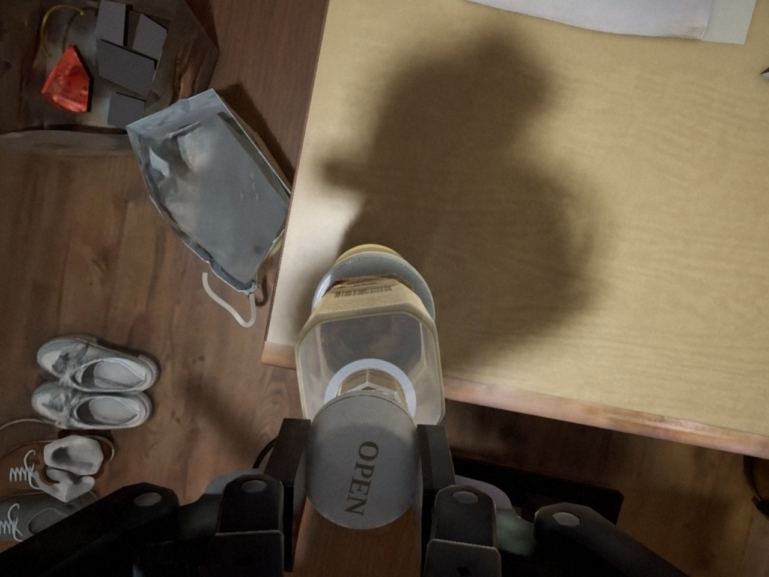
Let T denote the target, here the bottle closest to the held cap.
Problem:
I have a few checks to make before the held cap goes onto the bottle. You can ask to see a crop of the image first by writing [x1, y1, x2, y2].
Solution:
[230, 340, 430, 540]
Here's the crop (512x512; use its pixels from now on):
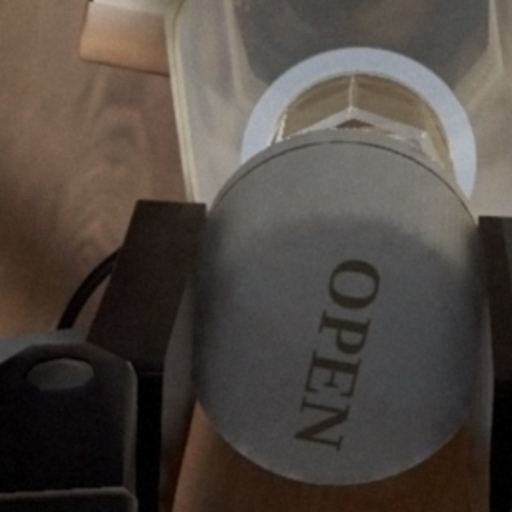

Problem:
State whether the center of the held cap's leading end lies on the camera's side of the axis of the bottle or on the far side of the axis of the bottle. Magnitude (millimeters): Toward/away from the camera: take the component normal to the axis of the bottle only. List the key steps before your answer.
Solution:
Leading end at (340, 260), bottle at (357, 206)
Gap along the axis ≈ 29.1 mm
Pushed straight on, it lands at (344, 181)
Its miss has a component of 24.9 px towards the camera
Scale that way ≈ 7.68 px/mm
Offset = 24.9 / 7.68 = 3.2 mm
Answer: Camera's side, 3.2 mm

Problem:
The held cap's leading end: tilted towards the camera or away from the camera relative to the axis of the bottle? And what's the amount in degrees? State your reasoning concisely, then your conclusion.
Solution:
If it were straight, the held cap would be seen about 20° from end-on
It's seen about 25° from end-on
Its tail end leans 25 - 20 = 5° away from the camera, so its leading end points towards the camera
Answer: Towards, 5°

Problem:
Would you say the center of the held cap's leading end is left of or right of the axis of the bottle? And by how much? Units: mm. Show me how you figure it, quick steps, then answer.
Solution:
Leading end at (340, 260), bottle at (357, 206)
Gap along the axis ≈ 29.1 mm
Pushed straight on, it lands at (344, 181)
Its miss has a component of 13.3 px left
Scale that way ≈ 7.87 px/mm
Offset = 13.3 / 7.87 = 1.7 mm
Answer: Left, 1.7 mm

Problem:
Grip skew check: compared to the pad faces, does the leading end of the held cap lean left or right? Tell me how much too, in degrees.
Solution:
0°
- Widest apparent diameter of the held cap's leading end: 285 px
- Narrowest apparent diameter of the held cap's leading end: 262 px
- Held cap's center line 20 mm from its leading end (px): (336, 351)
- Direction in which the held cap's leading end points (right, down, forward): [-0.01, -0.20, 0.98]
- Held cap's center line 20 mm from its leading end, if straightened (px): (337, 332)
